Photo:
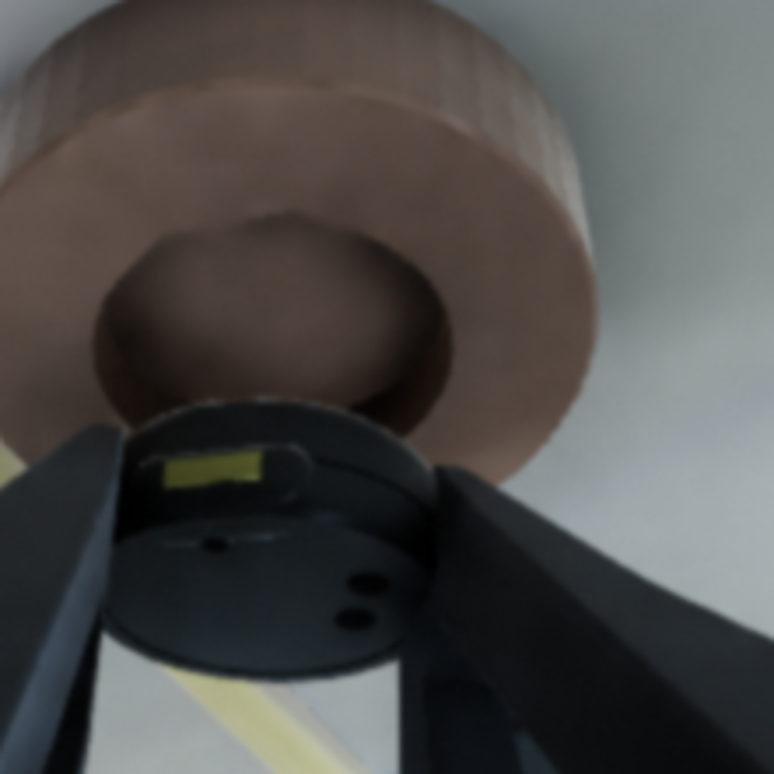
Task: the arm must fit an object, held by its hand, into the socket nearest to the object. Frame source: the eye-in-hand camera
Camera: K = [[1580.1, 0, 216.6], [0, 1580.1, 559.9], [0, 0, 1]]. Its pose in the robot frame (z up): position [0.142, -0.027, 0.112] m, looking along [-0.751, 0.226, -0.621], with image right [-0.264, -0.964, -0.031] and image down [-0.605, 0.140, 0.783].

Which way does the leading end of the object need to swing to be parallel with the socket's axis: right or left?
left
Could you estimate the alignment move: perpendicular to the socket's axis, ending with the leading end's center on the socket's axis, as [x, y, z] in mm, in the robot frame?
[2.2, -0.7, 0.0]
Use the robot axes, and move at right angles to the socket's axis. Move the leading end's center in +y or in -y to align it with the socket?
-y
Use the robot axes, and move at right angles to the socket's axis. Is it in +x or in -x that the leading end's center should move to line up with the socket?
+x
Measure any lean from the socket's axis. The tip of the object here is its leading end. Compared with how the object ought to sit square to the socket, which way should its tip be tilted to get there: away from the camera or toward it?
Away from the camera
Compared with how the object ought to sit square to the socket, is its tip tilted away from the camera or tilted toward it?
Toward it
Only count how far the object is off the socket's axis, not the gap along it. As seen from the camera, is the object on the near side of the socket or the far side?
far
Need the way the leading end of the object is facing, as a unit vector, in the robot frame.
[0.15, -0.07, -0.99]
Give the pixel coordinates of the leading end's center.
[268, 472]
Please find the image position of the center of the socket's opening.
[271, 356]
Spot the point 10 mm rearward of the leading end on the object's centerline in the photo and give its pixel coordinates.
[263, 578]
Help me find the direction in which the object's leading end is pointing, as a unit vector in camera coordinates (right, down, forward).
[0.06, -0.87, 0.48]
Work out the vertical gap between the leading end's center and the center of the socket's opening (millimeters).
11.4 mm
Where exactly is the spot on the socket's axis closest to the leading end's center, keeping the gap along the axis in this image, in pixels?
[269, 454]
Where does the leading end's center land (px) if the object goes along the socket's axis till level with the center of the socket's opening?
[269, 375]
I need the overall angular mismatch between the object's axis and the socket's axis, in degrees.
10°
